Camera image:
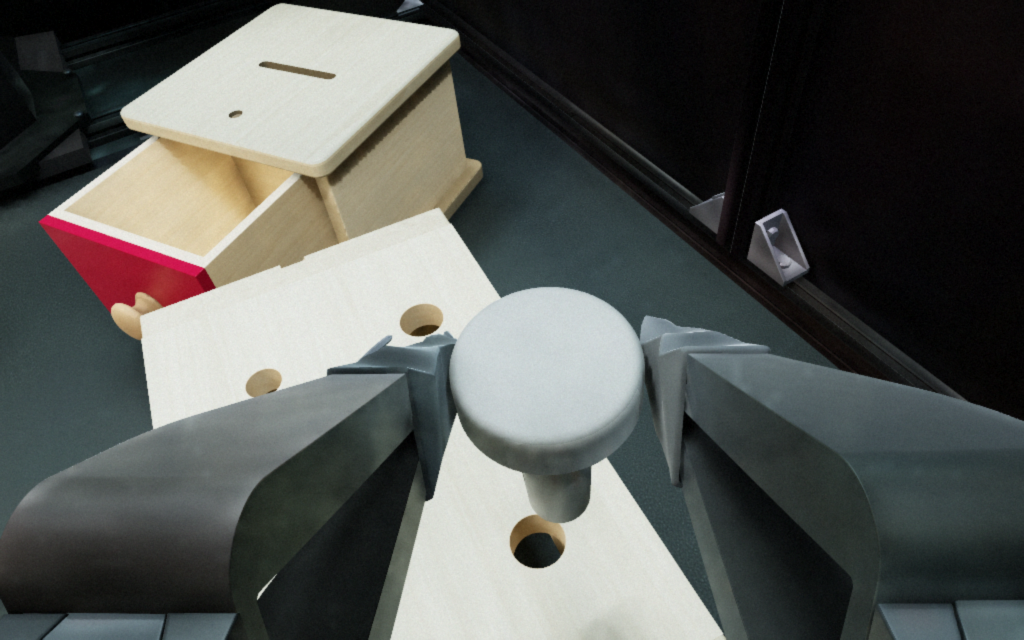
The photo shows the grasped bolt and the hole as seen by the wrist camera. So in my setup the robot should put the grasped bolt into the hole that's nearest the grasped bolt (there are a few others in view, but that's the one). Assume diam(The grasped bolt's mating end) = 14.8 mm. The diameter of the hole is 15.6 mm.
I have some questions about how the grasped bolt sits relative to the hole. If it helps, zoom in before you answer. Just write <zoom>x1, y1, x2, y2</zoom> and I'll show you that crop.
<zoom>400, 250, 790, 640</zoom>
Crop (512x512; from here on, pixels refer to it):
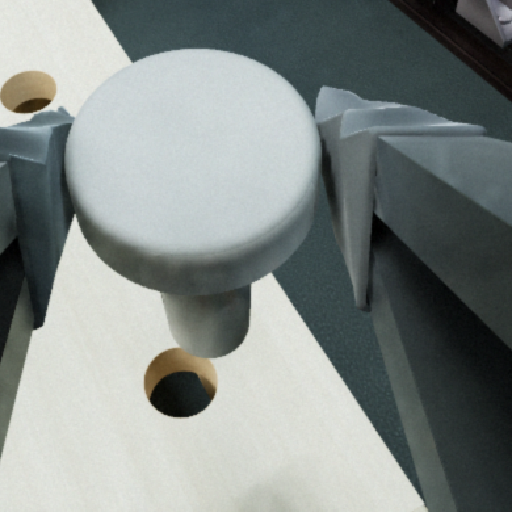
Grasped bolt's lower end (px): [209, 320]
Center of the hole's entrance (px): [180, 381]
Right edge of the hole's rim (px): [217, 377]
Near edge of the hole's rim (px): [184, 418]
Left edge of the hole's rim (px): [143, 385]
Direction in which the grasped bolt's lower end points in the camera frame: [0.10, 0.62, 0.78]
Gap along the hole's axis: 36.7 mm
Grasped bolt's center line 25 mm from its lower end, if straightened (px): [203, 245]
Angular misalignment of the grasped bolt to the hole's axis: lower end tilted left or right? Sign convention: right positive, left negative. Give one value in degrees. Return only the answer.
1
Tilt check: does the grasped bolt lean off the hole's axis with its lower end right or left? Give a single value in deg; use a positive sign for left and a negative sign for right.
-1
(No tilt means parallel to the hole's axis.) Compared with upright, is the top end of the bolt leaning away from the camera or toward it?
toward
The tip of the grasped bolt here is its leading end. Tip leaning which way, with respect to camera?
Away from the camera.
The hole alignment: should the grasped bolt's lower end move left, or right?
Left
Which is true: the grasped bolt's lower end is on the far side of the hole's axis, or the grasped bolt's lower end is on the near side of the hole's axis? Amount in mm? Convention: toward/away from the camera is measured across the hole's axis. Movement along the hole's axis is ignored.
5.5 mm to the near side
